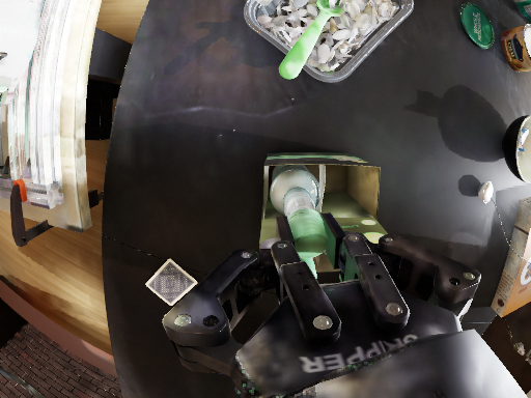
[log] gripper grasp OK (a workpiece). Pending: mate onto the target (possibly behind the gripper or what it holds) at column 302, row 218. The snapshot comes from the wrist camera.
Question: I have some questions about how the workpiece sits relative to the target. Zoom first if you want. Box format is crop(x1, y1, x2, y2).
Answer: crop(250, 160, 360, 270)
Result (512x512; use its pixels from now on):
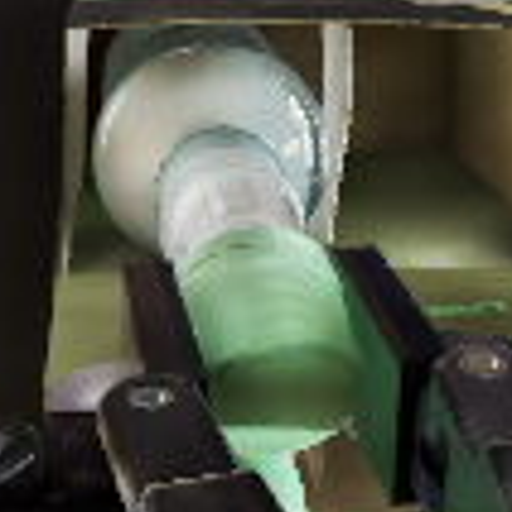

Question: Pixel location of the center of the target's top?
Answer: [244, 272]

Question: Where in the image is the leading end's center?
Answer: [248, 287]

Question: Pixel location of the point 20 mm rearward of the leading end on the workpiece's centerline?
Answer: [274, 390]

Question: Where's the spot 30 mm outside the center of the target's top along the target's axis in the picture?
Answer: [266, 353]

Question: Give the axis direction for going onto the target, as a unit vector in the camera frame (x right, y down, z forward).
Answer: [0.04, -0.29, 0.96]

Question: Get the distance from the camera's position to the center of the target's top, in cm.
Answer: 18.2 cm

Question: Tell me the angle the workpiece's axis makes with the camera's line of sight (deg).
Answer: 46 deg

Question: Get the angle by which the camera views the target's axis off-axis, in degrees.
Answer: 22 deg

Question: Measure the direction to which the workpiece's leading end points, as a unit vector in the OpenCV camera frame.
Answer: [-0.07, -0.64, 0.77]

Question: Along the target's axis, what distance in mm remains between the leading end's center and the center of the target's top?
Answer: 10.8 mm

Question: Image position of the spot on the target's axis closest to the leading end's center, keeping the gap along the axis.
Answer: [251, 298]

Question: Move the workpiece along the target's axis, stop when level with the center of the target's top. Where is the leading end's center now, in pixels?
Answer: [241, 262]

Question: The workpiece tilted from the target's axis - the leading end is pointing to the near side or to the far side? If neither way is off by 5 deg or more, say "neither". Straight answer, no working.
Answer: Near side

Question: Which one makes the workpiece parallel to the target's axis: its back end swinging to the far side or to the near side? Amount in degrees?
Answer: Near side, 24 deg

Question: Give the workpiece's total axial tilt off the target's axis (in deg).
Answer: 24 deg
